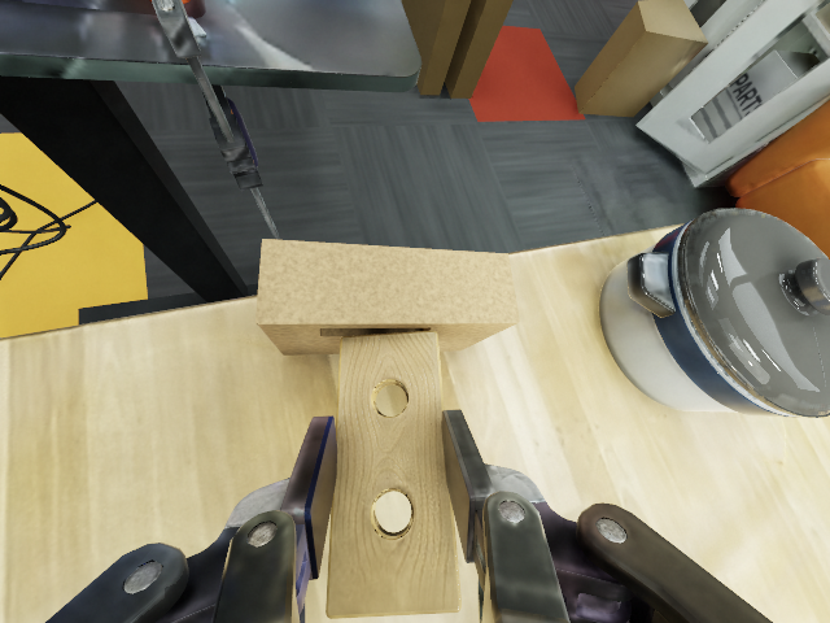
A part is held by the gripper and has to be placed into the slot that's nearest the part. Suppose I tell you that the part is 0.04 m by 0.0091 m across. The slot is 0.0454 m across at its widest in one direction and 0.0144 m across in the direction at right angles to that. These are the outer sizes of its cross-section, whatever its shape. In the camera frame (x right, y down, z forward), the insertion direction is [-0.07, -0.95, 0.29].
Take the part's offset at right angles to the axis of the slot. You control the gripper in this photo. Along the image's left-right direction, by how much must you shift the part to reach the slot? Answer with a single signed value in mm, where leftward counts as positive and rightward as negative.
+6 mm

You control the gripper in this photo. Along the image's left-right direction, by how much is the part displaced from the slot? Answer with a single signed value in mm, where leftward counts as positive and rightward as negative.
-6 mm

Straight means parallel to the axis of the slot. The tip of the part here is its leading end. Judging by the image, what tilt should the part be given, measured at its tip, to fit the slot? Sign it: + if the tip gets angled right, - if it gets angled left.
-1.6°

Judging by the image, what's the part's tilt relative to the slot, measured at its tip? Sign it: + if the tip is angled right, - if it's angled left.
1.6°

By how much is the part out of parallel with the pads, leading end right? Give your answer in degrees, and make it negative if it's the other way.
+0.7

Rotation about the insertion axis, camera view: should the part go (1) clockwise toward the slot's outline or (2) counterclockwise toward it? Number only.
1

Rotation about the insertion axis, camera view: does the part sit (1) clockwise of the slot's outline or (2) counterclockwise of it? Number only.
2

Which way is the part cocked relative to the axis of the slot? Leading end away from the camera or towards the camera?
away

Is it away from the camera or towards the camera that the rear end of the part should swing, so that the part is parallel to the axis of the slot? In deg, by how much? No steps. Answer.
8.7° away

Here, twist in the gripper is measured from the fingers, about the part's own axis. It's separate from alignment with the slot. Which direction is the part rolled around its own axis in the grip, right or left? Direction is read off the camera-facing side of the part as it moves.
left

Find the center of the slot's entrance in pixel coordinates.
[376, 332]

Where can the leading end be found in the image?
[389, 336]

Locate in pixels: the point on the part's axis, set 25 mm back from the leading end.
[390, 396]

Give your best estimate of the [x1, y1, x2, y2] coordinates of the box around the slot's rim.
[319, 327, 432, 336]

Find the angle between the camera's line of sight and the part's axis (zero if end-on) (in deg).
68.7

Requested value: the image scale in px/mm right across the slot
2.4

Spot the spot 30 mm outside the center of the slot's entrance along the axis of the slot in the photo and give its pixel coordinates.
[378, 406]

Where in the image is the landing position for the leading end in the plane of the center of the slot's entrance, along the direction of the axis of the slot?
[389, 331]

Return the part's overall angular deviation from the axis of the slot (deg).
8.8
